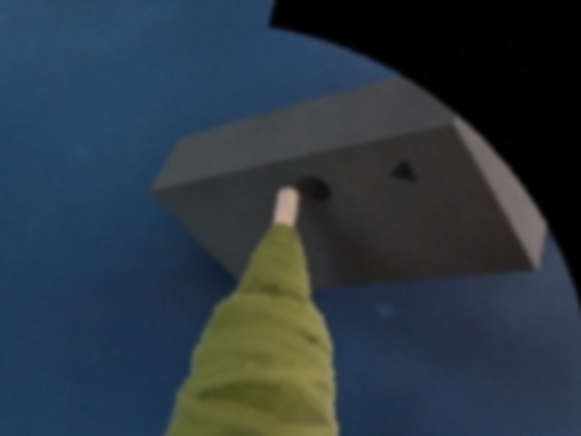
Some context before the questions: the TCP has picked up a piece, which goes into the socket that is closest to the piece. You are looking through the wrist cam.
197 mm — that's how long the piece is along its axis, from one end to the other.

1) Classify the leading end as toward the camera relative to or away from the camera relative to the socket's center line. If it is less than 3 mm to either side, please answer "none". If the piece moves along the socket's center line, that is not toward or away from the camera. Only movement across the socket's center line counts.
none
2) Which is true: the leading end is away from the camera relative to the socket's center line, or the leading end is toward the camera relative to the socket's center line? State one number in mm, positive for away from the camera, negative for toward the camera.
-2.2
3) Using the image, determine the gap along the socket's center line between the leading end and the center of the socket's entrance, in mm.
5.3
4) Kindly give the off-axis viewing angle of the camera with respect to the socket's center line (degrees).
53
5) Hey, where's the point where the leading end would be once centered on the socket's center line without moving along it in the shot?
[306, 206]
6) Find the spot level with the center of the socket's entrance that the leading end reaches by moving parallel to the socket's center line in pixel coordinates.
[296, 175]
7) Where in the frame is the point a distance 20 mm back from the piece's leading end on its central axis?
[276, 271]
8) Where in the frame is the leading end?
[288, 192]
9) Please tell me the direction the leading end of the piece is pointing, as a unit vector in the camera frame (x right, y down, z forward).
[0.09, -0.85, 0.51]
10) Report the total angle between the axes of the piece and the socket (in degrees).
13
